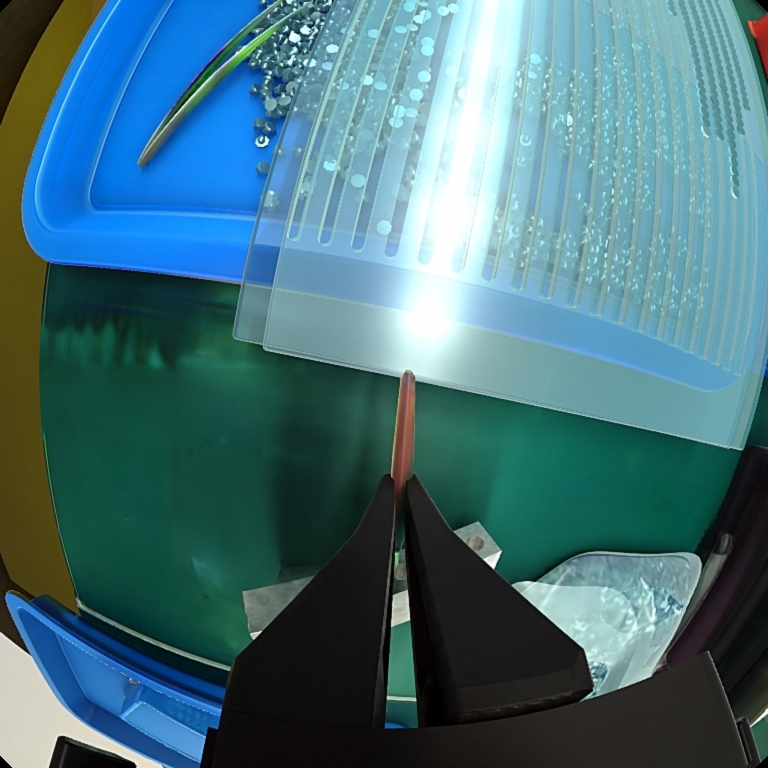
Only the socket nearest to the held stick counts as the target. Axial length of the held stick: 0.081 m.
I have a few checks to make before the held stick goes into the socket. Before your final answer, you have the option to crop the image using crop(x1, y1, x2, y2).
crop(350, 500, 450, 600)
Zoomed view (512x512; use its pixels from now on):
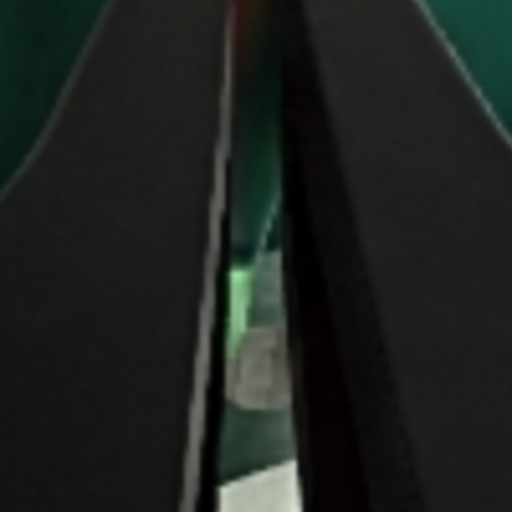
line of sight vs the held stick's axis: 34 degrees
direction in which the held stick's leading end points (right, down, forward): [-0.02, 0.89, 0.46]
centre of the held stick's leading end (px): (229, 355)
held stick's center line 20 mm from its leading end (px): (242, 190)
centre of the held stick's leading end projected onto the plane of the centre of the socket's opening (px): (228, 370)
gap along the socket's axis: 2.2 mm

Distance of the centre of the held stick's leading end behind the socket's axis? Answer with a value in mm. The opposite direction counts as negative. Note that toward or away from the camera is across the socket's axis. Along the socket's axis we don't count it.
-0.5
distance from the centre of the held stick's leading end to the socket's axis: 2.5 mm
